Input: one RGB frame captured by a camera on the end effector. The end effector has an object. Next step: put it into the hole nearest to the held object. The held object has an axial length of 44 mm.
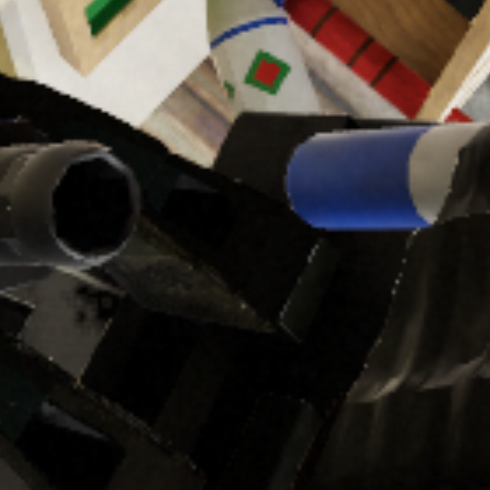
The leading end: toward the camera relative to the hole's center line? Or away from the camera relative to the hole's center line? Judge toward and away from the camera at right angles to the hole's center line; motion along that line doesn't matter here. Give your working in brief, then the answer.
Leading end at (316, 181), hole at (95, 203)
Gap along the axis ≈ 34.9 mm
Pushed straight in, it lands at (110, 188)
Its miss has a component of 15.6 px away from the camera
Scale that way ≈ 7.64 px/mm
Offset = 15.6 / 7.64 = 2.0 mm
Final answer: Away
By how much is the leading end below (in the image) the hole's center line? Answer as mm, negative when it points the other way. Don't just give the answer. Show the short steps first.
Leading end at (316, 181), hole at (95, 203)
Gap along the axis ≈ 34.9 mm
Pushed straight in, it lands at (110, 188)
Its miss has a component of 15.0 px up in the image
Scale that way ≈ 9.06 px/mm
Offset = 15.0 / 9.06 = 1.7 mm
Final answer: -1.7
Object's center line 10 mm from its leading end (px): (389, 178)
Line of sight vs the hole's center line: 33°
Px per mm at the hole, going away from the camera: 7.7
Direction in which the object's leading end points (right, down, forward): [-0.68, 0.14, 0.72]
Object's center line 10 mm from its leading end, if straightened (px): (391, 178)
